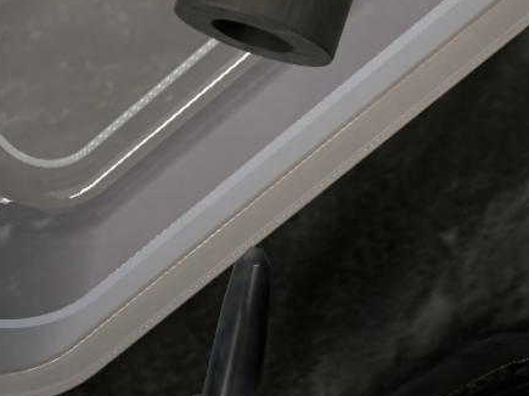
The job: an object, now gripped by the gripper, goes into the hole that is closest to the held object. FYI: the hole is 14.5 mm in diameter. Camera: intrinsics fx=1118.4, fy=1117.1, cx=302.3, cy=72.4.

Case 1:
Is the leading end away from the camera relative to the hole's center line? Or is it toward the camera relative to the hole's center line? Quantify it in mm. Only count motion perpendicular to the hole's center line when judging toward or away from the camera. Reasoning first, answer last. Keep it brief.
Leading end at [256, 247], hole at [252, 36]
Gap along the axis ≈ 32.8 mm
Pushed straight in, it lands at [322, 47]
Its miss has a component of 11.4 px toward the camera
Scale that way ≈ 1.36 px/mm
Offset = 11.4 / 1.36 = 8.4 mm
Final answer: Toward, 8.4 mm
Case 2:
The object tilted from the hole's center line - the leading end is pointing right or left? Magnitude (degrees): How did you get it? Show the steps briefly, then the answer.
Leading end at [256, 247]
10 mm back along its center line: [245, 313]
If it were straight, that would be at [235, 311]
The difference has a component of 10.3 px right
At about 6.66 px/mm, that's 10.3 / 6.66 = 1.5 mm
Its rear end leans asin(1.5 / 10) = 9° that way, so its leading end points left
Final answer: Left, 9 deg
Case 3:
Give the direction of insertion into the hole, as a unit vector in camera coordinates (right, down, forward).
[0.31, -0.93, 0.20]
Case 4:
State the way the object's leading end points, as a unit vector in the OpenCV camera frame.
[0.16, -0.97, 0.20]
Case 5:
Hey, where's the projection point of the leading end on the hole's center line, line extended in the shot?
[187, 226]
